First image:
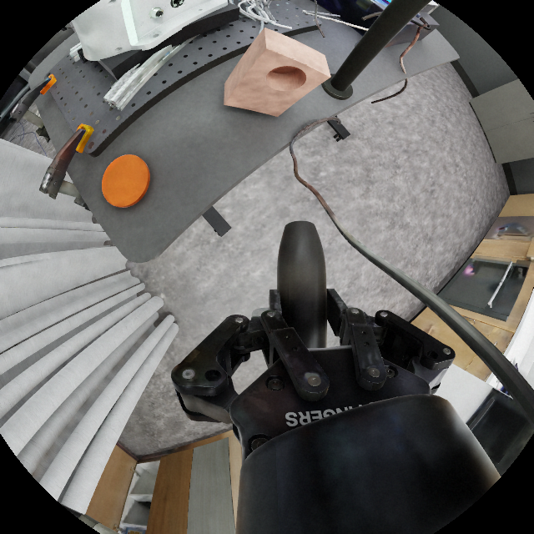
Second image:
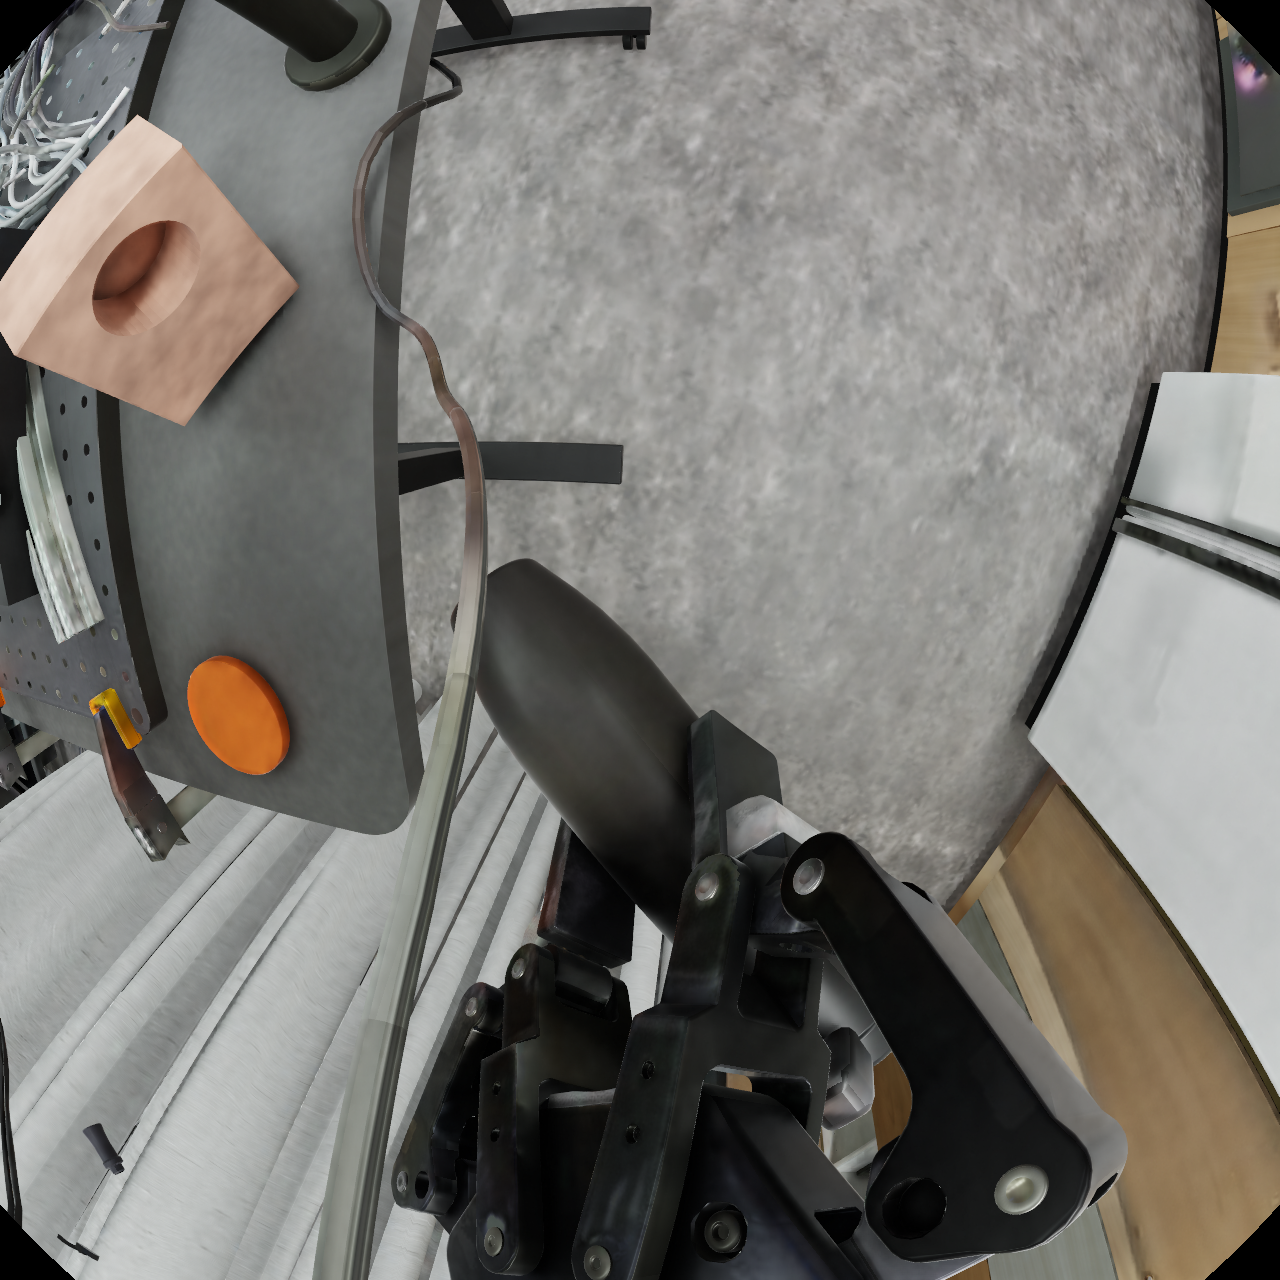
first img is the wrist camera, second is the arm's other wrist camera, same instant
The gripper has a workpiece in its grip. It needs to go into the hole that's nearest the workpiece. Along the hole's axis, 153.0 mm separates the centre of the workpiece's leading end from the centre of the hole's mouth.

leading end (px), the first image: (299, 225)
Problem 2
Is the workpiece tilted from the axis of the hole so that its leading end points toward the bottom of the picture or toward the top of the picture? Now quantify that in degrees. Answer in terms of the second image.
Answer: up, 11.7 deg
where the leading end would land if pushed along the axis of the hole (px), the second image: (153, 276)
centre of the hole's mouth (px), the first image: (285, 79)
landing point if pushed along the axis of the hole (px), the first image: (286, 80)
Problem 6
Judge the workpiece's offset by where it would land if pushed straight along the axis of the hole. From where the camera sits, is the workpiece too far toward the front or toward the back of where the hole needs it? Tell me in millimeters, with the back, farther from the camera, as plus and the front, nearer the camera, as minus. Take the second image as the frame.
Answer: +0.9 mm
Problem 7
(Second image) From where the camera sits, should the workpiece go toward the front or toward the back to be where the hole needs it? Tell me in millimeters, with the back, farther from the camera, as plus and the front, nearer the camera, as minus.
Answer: -0.9 mm
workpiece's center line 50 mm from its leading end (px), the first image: (301, 285)
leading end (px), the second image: (490, 588)
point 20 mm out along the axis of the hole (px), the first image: (287, 92)
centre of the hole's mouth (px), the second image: (147, 279)
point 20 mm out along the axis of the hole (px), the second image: (174, 306)
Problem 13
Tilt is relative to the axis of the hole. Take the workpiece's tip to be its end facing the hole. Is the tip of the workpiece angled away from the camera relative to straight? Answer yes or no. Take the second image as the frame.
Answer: yes
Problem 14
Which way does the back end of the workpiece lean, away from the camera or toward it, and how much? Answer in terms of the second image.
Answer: Toward the camera, 11.7 degrees.
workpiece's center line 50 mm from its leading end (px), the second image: (620, 757)
